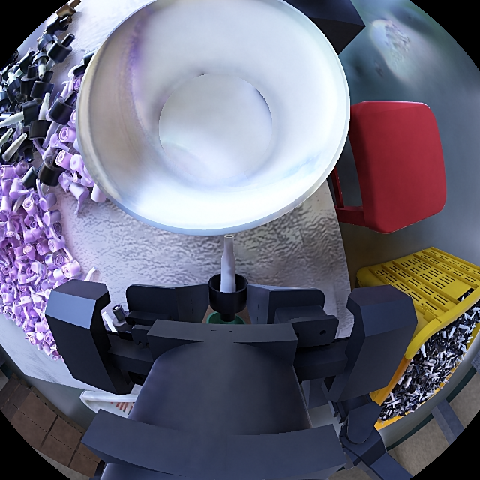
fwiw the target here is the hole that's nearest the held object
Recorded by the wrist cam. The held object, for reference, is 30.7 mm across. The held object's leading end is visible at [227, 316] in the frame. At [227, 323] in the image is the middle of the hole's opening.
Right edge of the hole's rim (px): [245, 328]
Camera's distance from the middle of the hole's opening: 18.0 cm
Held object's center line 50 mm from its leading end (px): [228, 264]
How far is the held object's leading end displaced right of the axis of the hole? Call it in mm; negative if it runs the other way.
-1.1
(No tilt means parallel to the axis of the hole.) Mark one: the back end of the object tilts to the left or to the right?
left
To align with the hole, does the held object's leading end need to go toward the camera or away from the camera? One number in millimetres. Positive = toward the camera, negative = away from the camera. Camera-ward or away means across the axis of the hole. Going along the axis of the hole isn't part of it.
1.8
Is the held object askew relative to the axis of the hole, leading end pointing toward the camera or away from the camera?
Away
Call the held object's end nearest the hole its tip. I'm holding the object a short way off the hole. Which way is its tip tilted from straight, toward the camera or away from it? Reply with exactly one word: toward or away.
away
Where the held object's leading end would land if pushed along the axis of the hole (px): [226, 322]
